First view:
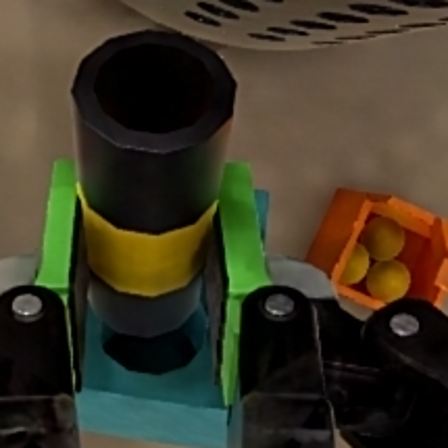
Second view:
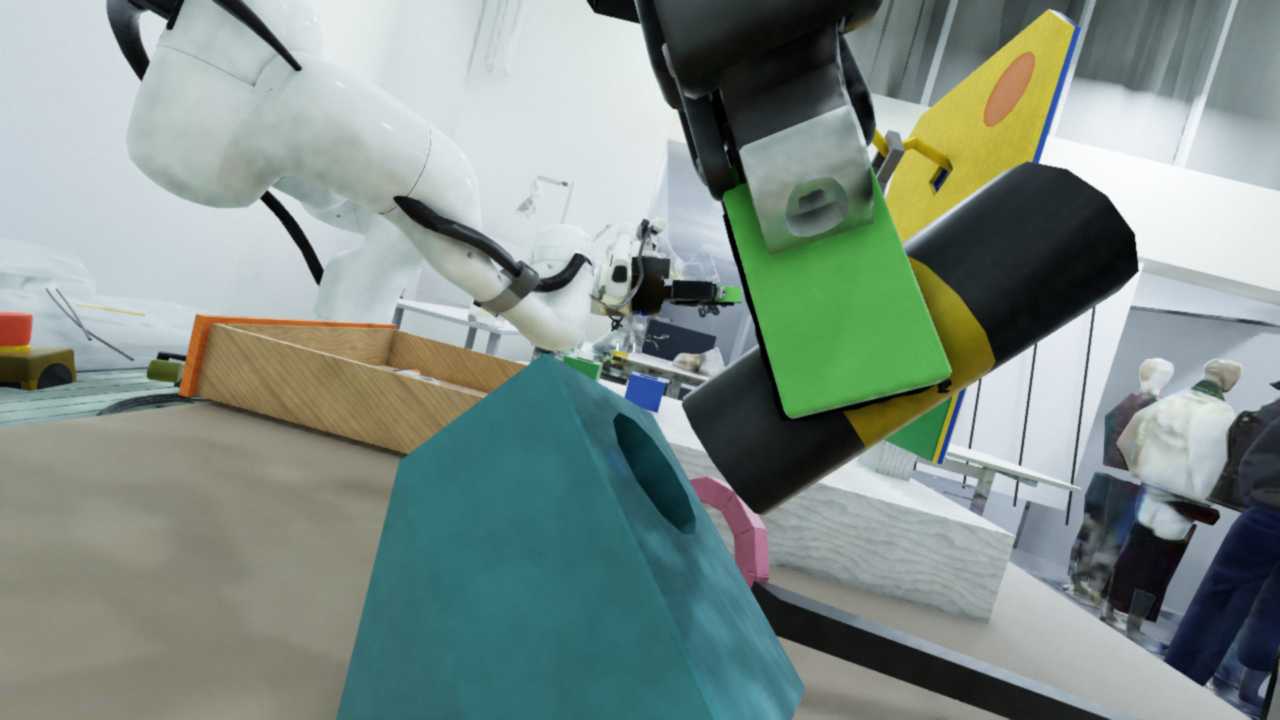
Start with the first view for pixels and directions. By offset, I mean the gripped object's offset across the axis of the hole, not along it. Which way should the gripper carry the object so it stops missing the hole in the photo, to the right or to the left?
It should carry it to the right.
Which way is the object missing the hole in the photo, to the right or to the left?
It's missing it to the left.
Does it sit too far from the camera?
Yes.
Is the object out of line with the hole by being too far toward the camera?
No
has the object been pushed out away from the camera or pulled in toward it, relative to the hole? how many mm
pushed out away from the camera, 3.9 mm
